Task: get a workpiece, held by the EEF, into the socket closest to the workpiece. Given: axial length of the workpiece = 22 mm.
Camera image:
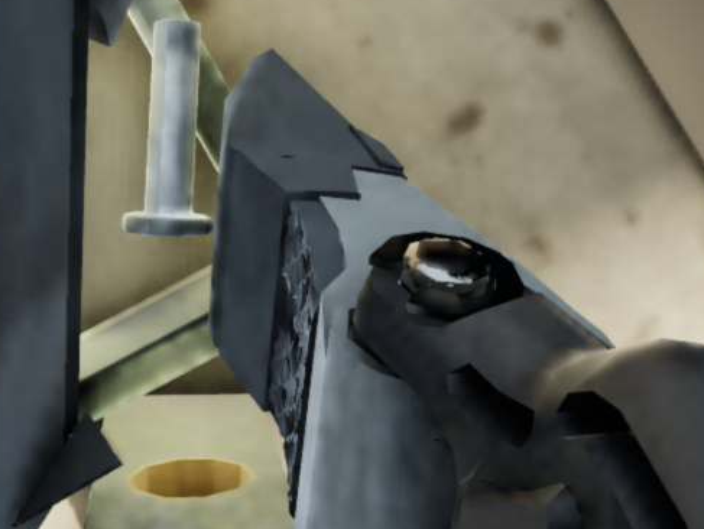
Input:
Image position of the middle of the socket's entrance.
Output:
(190, 477)
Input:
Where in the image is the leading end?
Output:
(167, 232)
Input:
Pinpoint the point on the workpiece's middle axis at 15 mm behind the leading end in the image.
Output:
(174, 90)
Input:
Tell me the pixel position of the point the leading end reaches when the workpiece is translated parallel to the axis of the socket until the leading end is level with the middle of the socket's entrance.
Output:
(170, 479)
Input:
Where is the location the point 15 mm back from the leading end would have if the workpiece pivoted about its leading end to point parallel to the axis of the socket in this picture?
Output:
(165, 90)
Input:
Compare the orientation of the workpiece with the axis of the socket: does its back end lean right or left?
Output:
Right
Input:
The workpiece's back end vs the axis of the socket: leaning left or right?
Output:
Right
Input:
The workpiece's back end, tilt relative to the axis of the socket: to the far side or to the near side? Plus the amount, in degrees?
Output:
0°
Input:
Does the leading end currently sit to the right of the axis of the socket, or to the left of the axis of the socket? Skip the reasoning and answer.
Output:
Left
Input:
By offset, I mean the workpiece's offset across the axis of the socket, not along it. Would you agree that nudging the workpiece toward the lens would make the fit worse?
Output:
Yes
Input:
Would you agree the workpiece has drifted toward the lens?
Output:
Yes
